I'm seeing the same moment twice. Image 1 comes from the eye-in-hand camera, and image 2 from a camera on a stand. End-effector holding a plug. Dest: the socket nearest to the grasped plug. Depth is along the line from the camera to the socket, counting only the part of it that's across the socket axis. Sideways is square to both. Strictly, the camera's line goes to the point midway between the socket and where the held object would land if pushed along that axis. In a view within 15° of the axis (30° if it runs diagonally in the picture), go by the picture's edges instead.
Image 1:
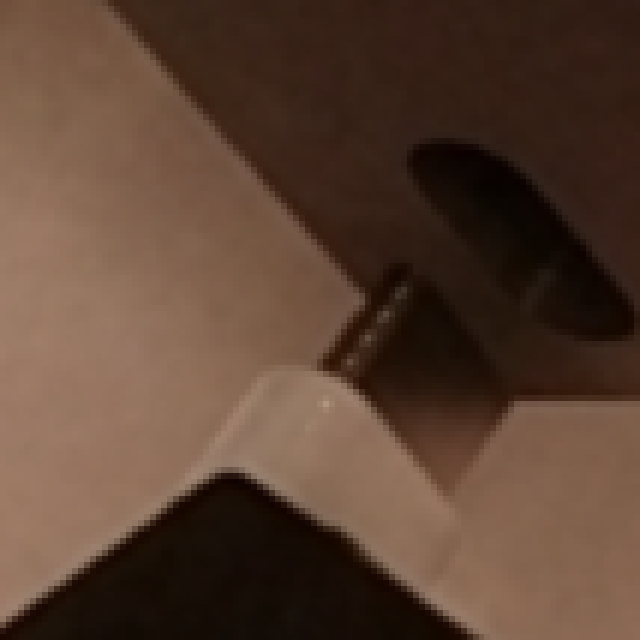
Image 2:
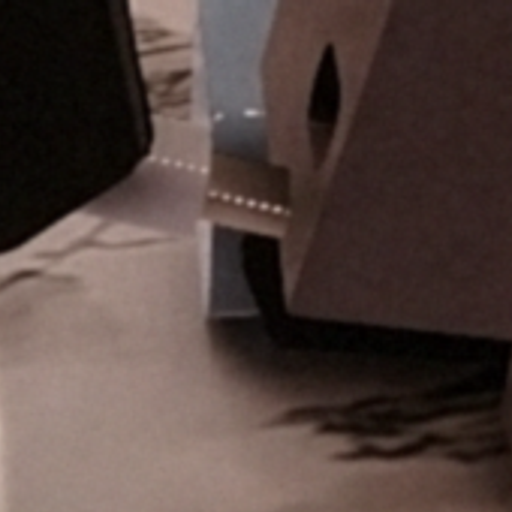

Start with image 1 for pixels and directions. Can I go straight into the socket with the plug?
No. Swing the plug's tail end 6 deg away from the viewer, pivoting on its leading end. Shift the plug 7.6 mm toward the viewer. Then slide it straight in.
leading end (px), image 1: (452,334)
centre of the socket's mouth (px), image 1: (521,242)
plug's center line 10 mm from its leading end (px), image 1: (330,510)
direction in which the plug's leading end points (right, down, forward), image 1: [0.50, -0.62, 0.61]
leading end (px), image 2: (285,202)
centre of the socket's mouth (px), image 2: (323,106)
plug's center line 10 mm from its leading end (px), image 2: (167,175)
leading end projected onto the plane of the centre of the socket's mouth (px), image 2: (303,204)
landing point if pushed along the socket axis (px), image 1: (469,308)
